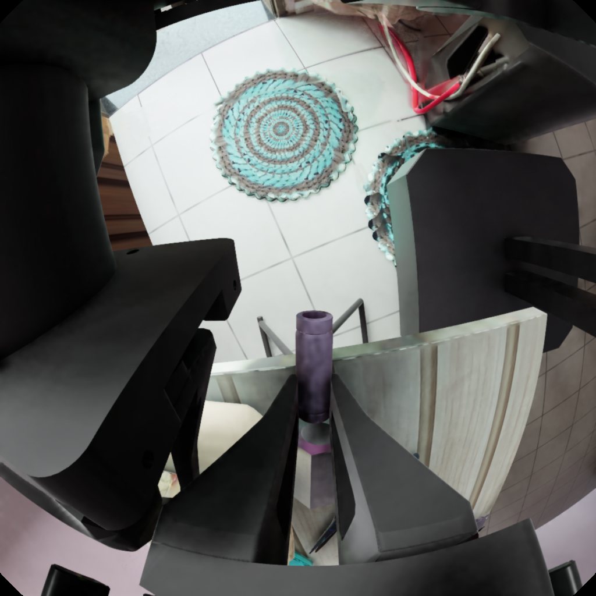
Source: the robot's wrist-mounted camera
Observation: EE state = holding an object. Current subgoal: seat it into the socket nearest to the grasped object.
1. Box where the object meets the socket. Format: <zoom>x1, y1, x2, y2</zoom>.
<zoom>190, 260, 390, 460</zoom>
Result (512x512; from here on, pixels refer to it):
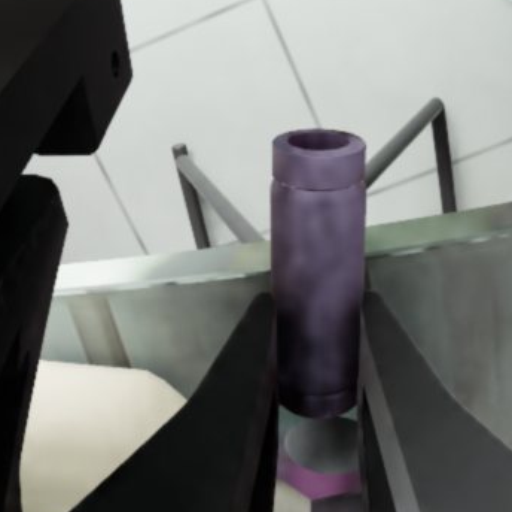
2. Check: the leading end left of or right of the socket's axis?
left
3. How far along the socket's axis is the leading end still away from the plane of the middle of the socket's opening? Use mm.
6.1 mm
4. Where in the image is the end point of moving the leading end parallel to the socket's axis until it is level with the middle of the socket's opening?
[317, 423]
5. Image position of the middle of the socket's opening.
[330, 442]
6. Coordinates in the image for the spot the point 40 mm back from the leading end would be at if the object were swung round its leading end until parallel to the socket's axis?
[320, 168]
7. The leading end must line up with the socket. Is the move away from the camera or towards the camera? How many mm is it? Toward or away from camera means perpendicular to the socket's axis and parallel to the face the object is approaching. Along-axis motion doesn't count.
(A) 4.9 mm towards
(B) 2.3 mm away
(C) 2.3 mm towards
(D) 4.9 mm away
A
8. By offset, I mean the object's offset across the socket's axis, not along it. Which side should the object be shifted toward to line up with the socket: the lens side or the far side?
the lens side
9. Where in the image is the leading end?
[317, 395]
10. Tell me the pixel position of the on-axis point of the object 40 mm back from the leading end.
[318, 167]
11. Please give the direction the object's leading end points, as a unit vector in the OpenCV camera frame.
[0.02, 0.97, 0.25]
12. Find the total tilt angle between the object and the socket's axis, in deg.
0.7°
